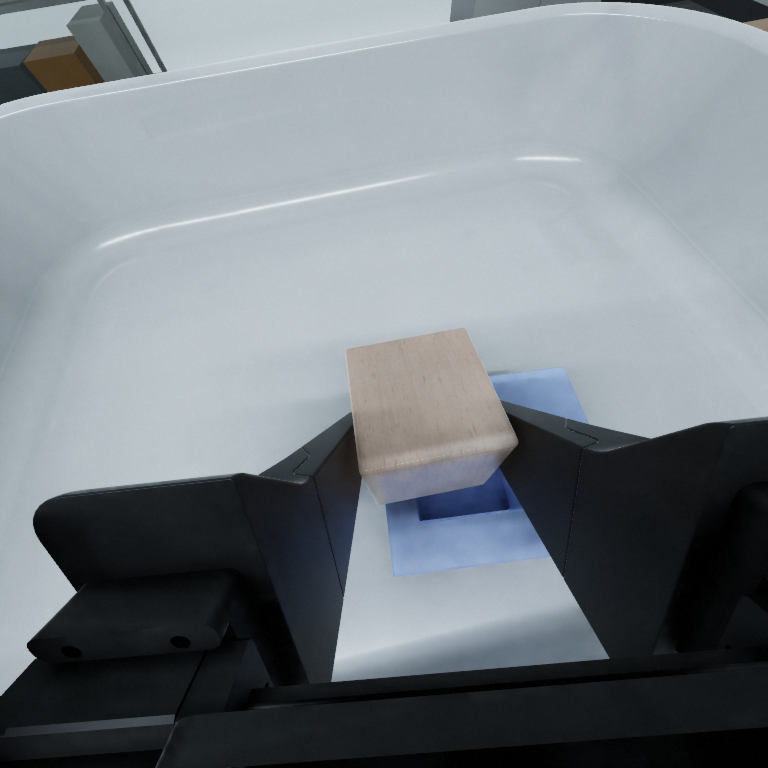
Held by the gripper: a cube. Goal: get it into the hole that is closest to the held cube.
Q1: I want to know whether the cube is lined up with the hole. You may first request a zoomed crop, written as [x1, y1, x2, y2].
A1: [210, 260, 590, 640]
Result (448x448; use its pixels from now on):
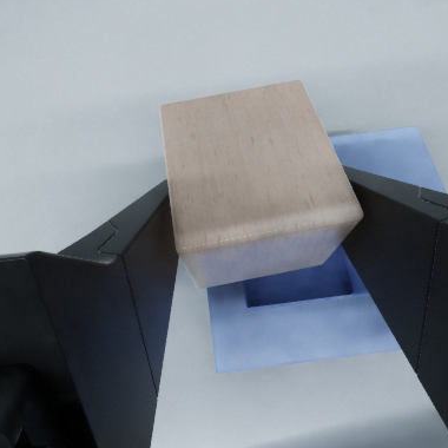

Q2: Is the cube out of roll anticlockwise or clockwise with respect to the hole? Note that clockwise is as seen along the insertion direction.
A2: anticlockwise

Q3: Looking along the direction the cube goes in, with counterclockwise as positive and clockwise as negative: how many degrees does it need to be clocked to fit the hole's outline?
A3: -3.6°

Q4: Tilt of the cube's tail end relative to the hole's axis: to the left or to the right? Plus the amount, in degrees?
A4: 1.4° left

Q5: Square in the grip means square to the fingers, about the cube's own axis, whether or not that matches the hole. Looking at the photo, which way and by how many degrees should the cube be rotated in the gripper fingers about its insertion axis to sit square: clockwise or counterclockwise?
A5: clockwise, 5.1°

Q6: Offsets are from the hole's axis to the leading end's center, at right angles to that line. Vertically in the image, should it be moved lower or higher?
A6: Lower

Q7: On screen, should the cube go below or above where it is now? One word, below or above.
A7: below

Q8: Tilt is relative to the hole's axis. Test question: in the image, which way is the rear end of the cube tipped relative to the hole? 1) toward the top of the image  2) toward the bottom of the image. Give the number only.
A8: 1

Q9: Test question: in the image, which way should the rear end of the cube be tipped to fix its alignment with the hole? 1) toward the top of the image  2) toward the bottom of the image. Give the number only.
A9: 2

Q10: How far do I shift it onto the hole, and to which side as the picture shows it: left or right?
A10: 21.7 mm to the right
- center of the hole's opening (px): (297, 233)
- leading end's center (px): (245, 215)
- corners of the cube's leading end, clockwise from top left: (179, 173), (284, 153), (324, 265), (196, 290)
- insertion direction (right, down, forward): [0.06, 0.41, 0.91]
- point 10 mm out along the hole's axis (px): (303, 228)
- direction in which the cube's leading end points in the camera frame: [0.08, 0.55, 0.83]
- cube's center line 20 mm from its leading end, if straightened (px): (248, 201)
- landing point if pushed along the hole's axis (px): (243, 221)
